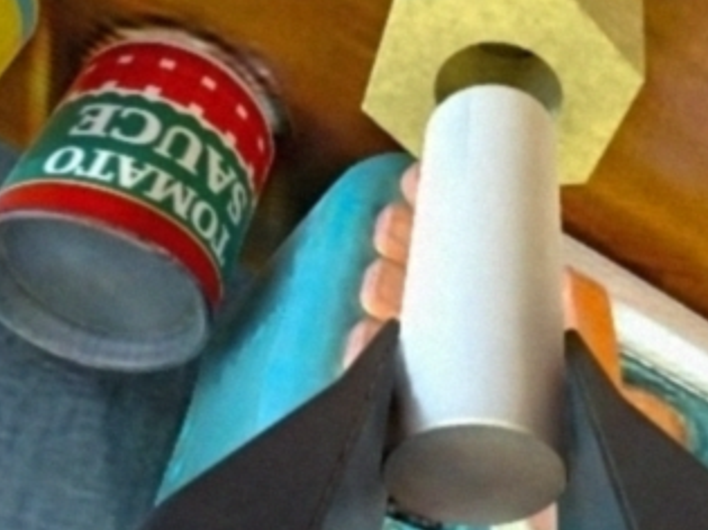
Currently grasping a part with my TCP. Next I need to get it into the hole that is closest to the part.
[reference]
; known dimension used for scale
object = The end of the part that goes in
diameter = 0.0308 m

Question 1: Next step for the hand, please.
Tilt the part's tail end 5° left and 4° to the far side, pivoting on its leading end. Then slide it straight in.
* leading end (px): (491, 138)
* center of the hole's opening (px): (498, 96)
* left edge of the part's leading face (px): (426, 131)
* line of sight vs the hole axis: 37°
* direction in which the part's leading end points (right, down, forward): [0.01, -0.69, 0.72]
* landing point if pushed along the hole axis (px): (498, 95)
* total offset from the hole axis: 0 mm
